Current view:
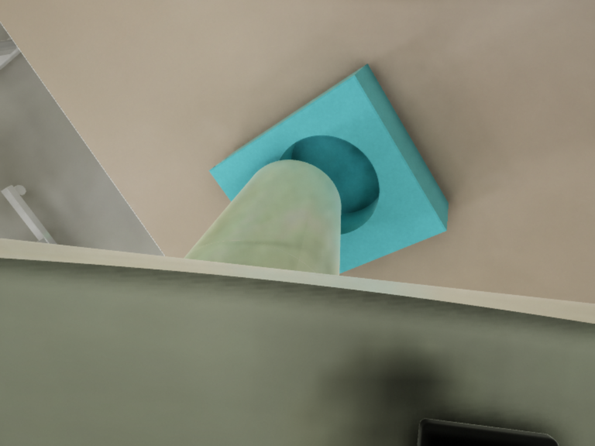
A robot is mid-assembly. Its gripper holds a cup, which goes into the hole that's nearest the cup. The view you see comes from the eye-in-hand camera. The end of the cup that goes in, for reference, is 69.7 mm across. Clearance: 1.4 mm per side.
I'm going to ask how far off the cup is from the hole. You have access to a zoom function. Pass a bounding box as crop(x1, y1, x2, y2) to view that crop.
crop(170, 10, 470, 310)
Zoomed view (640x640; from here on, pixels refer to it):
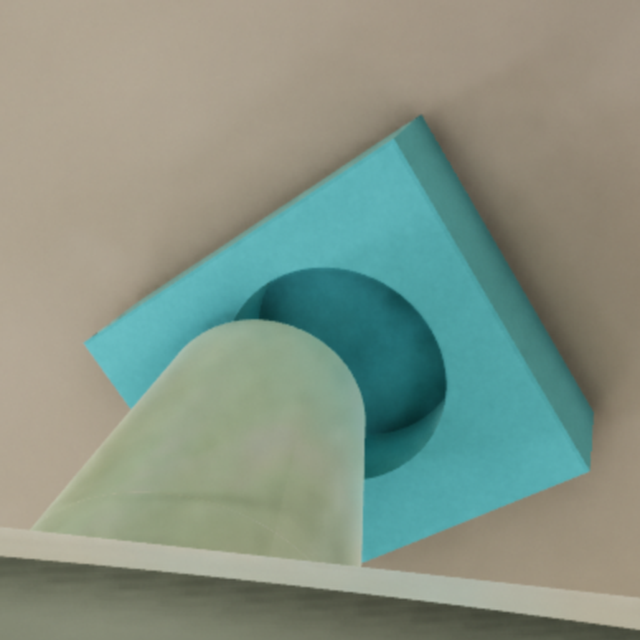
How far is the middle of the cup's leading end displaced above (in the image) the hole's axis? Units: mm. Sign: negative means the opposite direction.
-9
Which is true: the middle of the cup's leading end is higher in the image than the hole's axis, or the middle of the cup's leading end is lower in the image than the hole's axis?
lower
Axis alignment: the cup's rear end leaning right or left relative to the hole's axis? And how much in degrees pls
right, 8°
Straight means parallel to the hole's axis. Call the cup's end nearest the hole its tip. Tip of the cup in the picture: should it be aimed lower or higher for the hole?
lower
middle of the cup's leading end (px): (263, 413)
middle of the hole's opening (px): (331, 379)
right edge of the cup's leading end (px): (364, 420)
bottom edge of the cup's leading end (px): (264, 498)
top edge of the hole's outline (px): (334, 268)
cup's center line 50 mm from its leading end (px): (230, 498)
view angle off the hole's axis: 28°
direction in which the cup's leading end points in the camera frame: [0.17, -0.50, 0.85]
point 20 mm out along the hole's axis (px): (314, 405)
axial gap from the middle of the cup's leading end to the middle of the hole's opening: 12 mm
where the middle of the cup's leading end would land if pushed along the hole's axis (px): (274, 398)
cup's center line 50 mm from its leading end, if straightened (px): (204, 490)
